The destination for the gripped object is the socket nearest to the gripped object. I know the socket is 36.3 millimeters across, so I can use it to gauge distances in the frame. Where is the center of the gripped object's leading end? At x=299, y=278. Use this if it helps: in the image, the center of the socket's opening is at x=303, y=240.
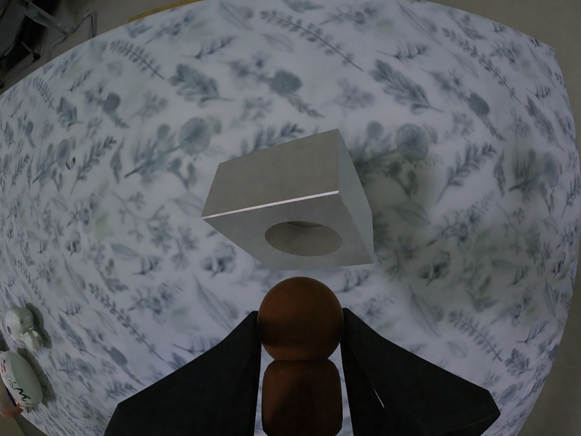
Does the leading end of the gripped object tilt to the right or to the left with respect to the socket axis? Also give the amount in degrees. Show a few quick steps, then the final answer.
Leading end at x=299, y=278
50 mm back along its center line: x=302, y=394
If it were straight, that would be at x=286, y=394
The difference has a component of 15.5 px to the right
At about 2.55 px/mm, that's 15.5 / 2.55 = 6.1 mm
Its rear end leans asin(6.1 / 50) = 7° that way, so its leading end points to the left
Answer: left, 7°
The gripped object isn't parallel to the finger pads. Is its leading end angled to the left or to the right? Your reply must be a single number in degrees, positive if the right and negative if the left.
0
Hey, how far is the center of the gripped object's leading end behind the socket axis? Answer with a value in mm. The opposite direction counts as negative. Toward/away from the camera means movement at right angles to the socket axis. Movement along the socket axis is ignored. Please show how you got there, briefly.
Leading end at x=299, y=278, socket at x=303, y=240
Gap along the axis ≈ 18.5 mm
Pushed straight in, it lands at x=303, y=240
Its miss has a component of 0.8 px toward the viewer
Scale that way ≈ 0.95 px/mm
Offset = 0.8 / 0.95 = 0.8 mm
Answer: -0.8
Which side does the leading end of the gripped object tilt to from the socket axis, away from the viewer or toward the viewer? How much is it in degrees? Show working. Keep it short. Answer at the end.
If it were straight, the gripped object would be seen about 72° from end-on
It's seen about 74° from end-on
Its rear end leans 74 - 72 = 2° away from the viewer, so its leading end points toward the viewer
Answer: toward, 2°
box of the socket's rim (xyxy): [264, 221, 342, 256]
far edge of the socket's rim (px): x=302, y=256
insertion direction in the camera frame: [0.11, -0.85, 0.51]
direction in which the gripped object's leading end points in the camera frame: [-0.01, -0.87, 0.49]
